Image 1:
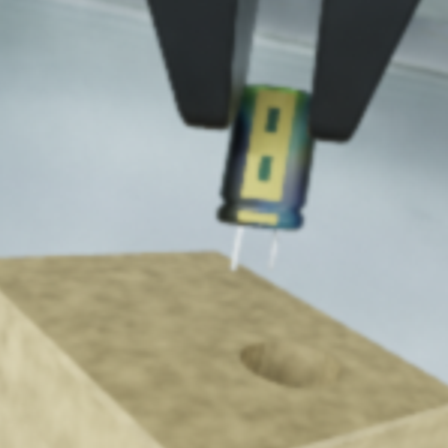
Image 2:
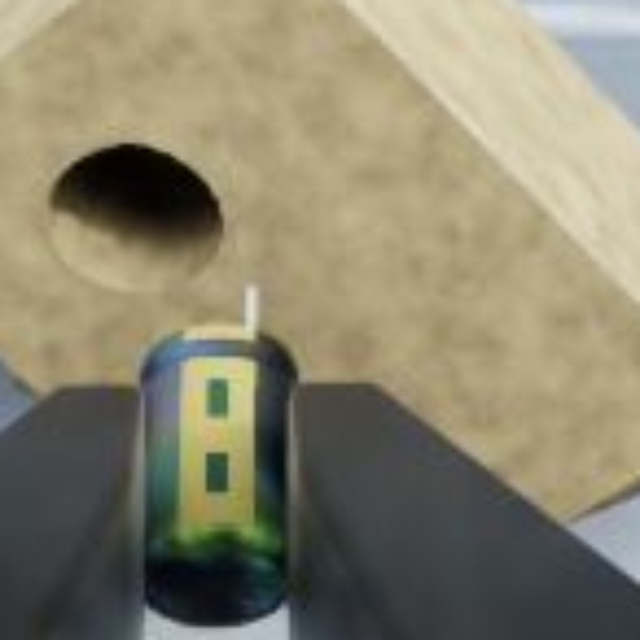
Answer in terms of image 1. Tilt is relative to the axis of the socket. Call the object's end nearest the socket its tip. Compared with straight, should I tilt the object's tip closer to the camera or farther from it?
Farther from the camera.
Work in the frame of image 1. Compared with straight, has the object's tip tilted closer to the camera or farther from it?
Closer to the camera.
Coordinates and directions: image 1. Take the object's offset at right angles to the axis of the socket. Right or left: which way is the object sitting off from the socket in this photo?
left
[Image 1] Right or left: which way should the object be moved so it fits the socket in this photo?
right
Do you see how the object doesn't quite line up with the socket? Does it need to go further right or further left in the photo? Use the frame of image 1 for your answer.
It needs to go further right.
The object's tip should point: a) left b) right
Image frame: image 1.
a
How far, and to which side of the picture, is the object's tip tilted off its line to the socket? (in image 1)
5° to the right
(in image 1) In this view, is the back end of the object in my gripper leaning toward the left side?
Yes
